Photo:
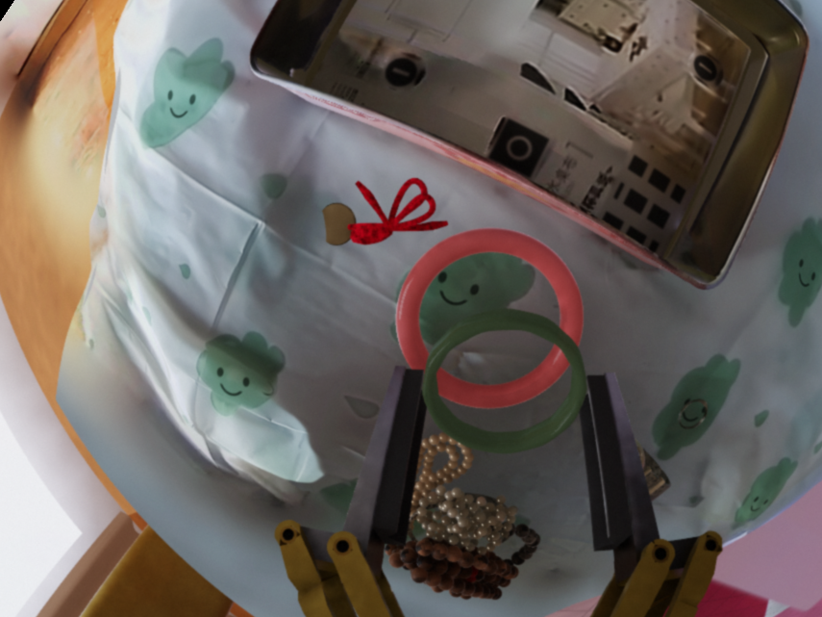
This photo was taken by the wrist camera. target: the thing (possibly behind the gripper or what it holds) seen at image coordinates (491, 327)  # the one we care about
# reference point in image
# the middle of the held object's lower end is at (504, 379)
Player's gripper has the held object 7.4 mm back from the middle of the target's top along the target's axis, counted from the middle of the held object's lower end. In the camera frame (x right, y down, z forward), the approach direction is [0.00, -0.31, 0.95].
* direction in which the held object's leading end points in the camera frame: [0.04, -0.42, 0.91]
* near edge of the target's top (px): (475, 233)
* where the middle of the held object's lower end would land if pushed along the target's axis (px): (503, 372)

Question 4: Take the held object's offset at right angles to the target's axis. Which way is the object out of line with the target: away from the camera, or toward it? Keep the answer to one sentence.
It is out of line away from the camera.

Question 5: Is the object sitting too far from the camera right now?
Yes

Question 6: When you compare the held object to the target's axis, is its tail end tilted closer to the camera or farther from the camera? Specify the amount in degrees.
7 deg farther

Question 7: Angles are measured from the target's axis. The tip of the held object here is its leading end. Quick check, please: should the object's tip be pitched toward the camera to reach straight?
No
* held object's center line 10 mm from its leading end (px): (505, 392)
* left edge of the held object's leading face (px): (428, 388)
